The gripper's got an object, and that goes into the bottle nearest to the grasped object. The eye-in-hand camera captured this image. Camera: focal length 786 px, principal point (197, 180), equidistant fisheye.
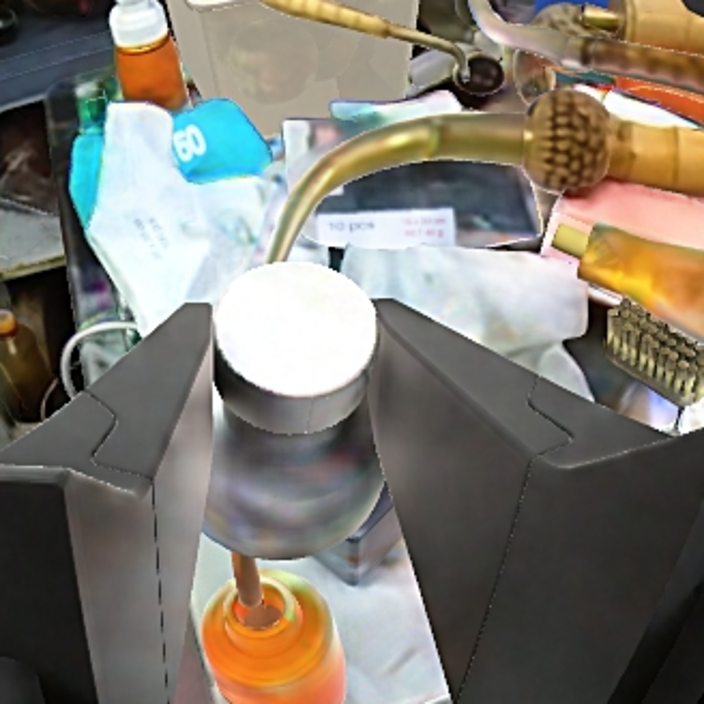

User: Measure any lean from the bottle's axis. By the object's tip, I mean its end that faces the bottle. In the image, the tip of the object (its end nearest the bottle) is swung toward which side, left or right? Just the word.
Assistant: left
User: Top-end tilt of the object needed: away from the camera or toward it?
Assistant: The top end needs tilting 8° away from the camera.
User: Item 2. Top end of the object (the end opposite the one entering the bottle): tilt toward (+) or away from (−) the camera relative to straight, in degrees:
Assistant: 8°
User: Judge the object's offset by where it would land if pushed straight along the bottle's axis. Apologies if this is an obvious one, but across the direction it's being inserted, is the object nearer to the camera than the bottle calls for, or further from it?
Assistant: nearer
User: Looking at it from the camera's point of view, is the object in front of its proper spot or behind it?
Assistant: front
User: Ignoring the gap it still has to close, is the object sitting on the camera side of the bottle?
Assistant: Yes
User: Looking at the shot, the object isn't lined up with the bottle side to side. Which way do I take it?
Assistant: Right
